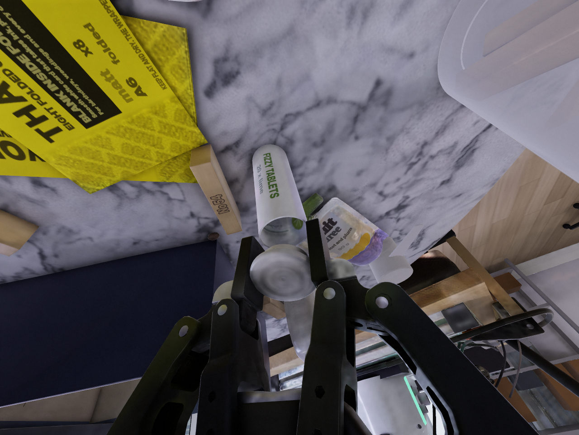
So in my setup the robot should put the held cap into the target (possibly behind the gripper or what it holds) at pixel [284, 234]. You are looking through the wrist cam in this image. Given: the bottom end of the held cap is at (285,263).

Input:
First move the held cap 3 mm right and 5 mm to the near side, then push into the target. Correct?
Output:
No. Swing the held cap's rear end 13° right and 16° to the far side, pivoting on its leading end. Then make that move, and push it straight in.
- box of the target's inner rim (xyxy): [260, 216, 307, 248]
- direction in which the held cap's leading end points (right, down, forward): [0.09, -0.51, 0.85]
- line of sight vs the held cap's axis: 43°
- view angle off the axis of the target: 50°
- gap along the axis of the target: 16 mm
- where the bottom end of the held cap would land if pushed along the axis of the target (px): (281,240)
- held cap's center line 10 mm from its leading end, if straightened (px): (288,280)
